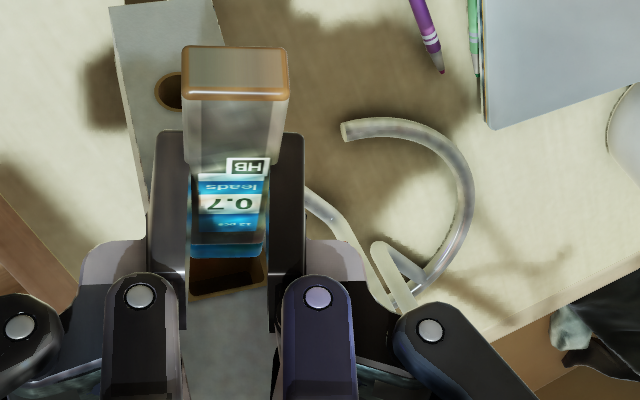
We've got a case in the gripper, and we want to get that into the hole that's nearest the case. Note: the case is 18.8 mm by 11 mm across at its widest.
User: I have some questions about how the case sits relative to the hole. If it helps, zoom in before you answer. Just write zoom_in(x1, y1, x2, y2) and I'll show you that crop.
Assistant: zoom_in(0, 50, 350, 400)
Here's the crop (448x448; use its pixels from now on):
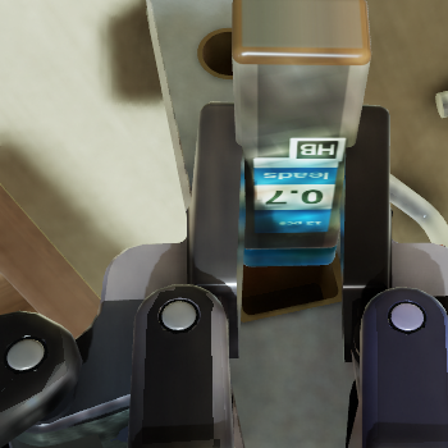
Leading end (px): (287, 244)
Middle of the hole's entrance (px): (286, 278)
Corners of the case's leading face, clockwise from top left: (241, 220), (331, 219), (334, 267), (241, 269)
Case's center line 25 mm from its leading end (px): (291, 187)
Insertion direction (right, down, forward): [-0.15, 0.48, 0.86]
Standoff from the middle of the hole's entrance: 20.8 mm
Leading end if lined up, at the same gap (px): (289, 237)
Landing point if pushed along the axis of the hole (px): (284, 284)
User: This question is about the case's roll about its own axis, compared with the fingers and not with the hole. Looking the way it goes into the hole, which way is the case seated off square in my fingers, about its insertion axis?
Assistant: Counterclockwise
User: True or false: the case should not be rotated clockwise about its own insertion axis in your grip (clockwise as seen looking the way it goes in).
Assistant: False
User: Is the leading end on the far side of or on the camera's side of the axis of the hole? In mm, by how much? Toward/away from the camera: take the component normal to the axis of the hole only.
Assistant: 1.6 mm to the camera's side
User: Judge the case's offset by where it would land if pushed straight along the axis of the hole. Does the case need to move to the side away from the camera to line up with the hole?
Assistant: Yes
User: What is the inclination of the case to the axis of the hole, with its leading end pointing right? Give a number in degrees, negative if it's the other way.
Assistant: 0
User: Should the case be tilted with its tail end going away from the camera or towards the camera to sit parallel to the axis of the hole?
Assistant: Away
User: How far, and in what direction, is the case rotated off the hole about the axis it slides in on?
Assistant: 11 degrees clockwise
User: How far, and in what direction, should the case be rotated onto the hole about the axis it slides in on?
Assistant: 11 degrees counterclockwise
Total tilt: 2°
